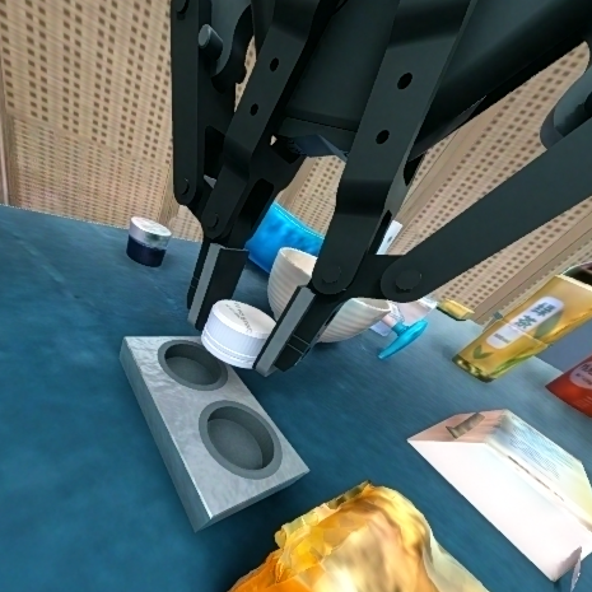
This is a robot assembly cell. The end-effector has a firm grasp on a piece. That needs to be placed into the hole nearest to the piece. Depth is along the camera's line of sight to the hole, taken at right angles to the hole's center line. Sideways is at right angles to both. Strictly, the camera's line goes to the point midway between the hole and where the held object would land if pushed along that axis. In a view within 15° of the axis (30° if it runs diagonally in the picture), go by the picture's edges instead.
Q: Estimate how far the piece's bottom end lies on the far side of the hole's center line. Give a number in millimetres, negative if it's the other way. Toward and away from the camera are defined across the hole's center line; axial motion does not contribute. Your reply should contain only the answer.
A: -4.6
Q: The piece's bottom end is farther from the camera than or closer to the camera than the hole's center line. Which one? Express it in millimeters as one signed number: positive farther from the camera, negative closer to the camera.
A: -4.6
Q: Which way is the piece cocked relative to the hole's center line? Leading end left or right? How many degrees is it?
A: right, 4 degrees
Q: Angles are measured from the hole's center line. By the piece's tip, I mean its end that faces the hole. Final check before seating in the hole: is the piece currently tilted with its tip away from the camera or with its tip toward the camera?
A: It is tilted with its tip 3° toward the camera.
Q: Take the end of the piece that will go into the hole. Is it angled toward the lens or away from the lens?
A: Toward the lens
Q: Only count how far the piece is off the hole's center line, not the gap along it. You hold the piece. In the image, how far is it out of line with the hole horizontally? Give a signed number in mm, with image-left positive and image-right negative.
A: -14.3 mm
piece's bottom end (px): (233, 347)
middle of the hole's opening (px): (193, 363)
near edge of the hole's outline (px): (183, 379)
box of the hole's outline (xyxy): [164, 343, 221, 385]
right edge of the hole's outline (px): (220, 377)
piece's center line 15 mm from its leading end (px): (246, 320)
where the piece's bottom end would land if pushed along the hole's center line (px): (214, 379)
